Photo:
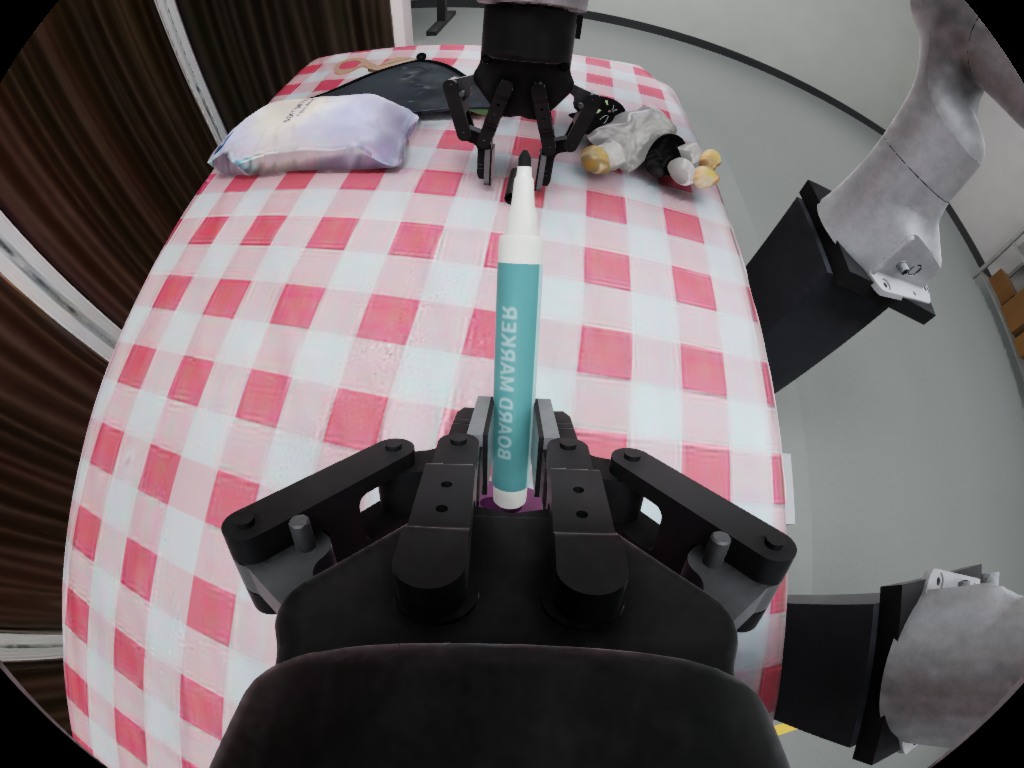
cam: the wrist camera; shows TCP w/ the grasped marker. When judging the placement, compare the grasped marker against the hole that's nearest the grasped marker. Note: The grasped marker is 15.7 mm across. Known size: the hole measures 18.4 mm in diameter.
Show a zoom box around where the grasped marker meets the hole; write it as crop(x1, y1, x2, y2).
crop(400, 350, 580, 530)
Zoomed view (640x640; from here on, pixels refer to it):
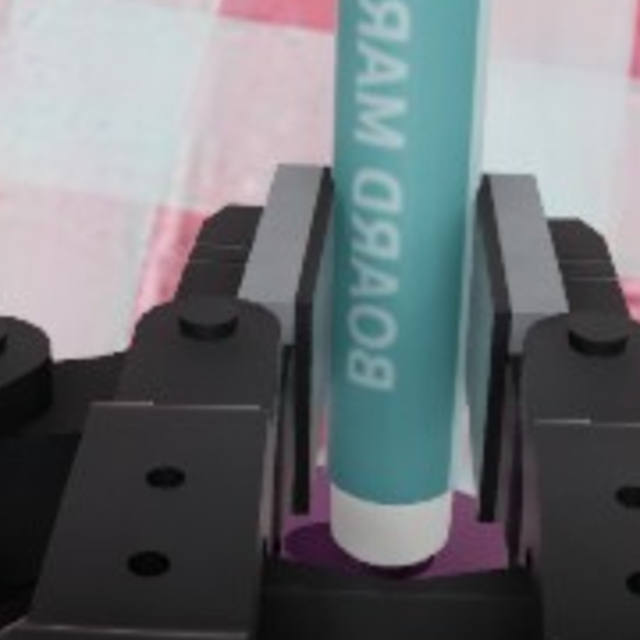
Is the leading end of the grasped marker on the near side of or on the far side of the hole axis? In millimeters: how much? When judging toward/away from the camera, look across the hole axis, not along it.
near side, 2.6 mm
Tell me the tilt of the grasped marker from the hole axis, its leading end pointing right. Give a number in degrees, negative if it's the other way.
4
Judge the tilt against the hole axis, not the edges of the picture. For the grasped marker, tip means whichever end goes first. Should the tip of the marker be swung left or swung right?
It should be swung left.
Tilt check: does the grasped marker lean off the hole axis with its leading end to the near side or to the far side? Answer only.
far side
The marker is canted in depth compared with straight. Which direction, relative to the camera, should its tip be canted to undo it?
Toward the camera
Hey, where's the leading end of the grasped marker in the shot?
(389, 536)
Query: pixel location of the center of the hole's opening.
(358, 550)
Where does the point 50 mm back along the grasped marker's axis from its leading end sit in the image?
(407, 143)
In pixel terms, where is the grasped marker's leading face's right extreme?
(448, 539)
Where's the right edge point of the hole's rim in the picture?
(433, 559)
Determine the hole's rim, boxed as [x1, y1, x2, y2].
[283, 521, 433, 581]
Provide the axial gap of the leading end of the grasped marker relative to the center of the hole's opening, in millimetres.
3.4 mm
